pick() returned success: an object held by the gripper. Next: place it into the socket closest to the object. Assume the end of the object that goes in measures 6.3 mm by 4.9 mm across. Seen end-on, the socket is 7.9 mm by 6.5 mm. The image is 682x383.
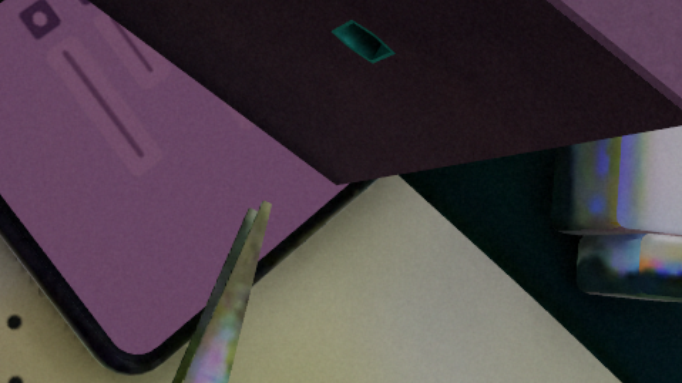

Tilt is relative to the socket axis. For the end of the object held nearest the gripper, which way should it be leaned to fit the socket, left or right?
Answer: left
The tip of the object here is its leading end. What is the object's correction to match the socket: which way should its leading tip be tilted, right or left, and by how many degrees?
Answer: Right, 14 degrees
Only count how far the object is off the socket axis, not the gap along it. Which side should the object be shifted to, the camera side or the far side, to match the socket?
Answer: The camera side, 8 mm.
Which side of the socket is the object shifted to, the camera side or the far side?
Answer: The far side, 8 mm.
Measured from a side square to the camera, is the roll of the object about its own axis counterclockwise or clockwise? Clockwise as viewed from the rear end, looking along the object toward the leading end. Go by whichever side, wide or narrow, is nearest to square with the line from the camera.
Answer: clockwise
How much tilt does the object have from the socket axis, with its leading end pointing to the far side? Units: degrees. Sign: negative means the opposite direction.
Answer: 6
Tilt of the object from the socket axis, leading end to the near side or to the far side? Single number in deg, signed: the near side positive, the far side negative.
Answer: -6
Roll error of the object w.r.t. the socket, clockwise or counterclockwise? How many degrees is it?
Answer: 0 degrees
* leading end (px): (260, 205)
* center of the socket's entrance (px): (362, 42)
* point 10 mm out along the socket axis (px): (324, 100)
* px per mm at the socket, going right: 7.3
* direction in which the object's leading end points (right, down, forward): [0.32, -0.88, 0.35]
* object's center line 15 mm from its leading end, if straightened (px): (200, 296)
